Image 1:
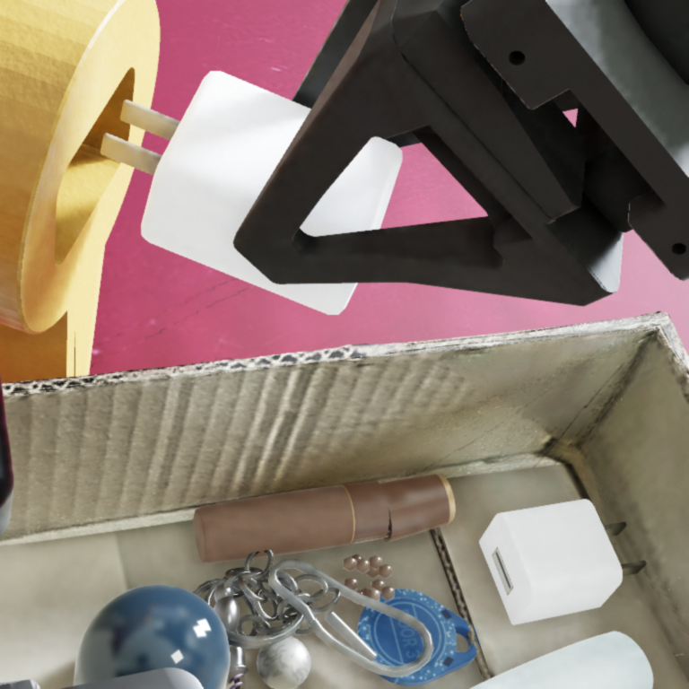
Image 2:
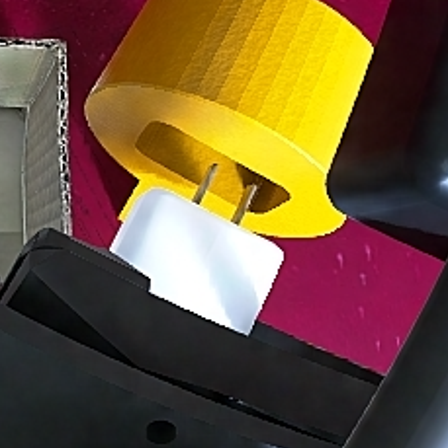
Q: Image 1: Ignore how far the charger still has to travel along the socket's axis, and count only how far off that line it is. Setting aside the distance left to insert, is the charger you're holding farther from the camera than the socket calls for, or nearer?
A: Nearer
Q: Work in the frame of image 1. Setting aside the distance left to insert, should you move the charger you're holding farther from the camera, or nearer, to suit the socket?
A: Farther
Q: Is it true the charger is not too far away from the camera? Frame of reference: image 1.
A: Yes
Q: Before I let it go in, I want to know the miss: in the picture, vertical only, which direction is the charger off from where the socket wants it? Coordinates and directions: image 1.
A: Up
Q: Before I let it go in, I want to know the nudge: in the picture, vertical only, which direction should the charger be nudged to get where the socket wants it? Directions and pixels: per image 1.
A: Down
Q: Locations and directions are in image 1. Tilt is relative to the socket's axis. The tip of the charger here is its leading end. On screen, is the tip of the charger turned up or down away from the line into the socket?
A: up
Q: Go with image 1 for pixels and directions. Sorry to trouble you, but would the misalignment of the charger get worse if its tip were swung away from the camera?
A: No
